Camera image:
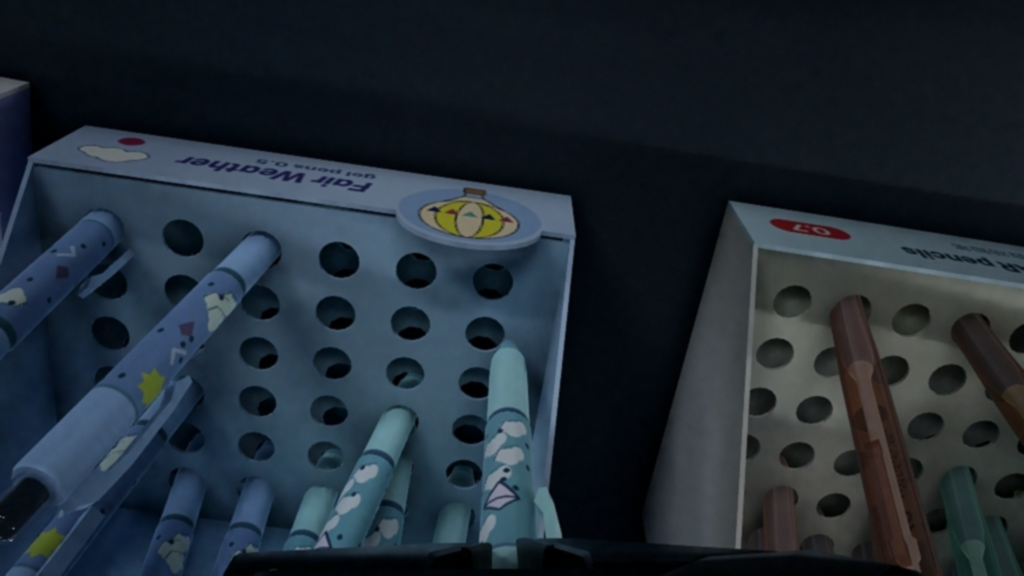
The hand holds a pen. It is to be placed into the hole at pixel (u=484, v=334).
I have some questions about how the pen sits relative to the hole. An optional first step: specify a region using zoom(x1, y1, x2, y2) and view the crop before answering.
zoom(420, 270, 560, 410)
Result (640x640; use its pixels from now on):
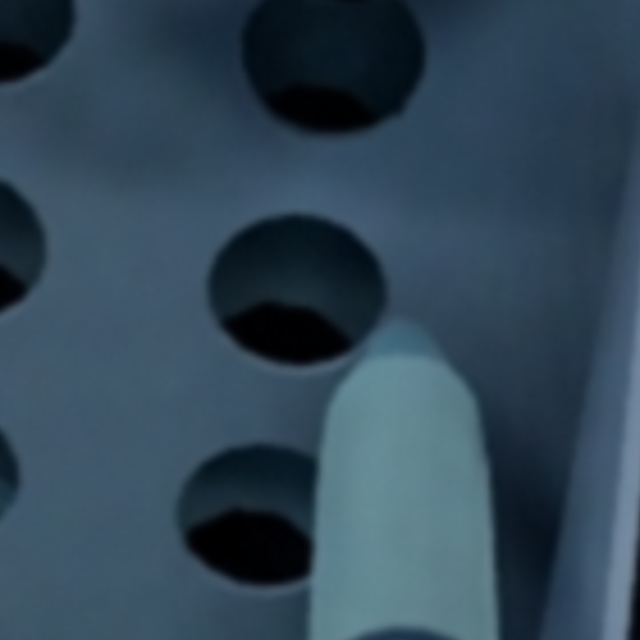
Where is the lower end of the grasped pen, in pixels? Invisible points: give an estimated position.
(403, 332)
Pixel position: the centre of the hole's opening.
(296, 294)
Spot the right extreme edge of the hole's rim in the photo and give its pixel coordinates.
(388, 297)
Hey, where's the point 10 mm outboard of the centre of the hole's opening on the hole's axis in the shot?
(292, 370)
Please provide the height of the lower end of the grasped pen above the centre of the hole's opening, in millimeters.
1.7
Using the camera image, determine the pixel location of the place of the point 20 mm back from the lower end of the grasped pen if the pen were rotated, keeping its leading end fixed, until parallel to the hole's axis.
(401, 493)
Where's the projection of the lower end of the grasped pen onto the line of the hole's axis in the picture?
(296, 306)
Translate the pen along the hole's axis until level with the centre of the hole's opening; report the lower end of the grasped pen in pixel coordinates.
(403, 320)
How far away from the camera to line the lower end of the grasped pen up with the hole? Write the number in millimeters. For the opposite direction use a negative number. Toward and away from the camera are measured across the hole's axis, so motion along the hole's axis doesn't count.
-1.6
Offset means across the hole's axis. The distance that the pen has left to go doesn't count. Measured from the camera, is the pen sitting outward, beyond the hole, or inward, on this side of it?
Outward
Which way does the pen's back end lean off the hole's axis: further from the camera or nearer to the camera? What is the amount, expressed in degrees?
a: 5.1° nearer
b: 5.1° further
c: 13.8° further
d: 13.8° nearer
a
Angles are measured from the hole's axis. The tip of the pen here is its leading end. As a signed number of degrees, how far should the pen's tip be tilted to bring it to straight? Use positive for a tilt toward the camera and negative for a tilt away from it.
+5.1°
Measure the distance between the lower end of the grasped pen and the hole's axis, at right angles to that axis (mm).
7.1
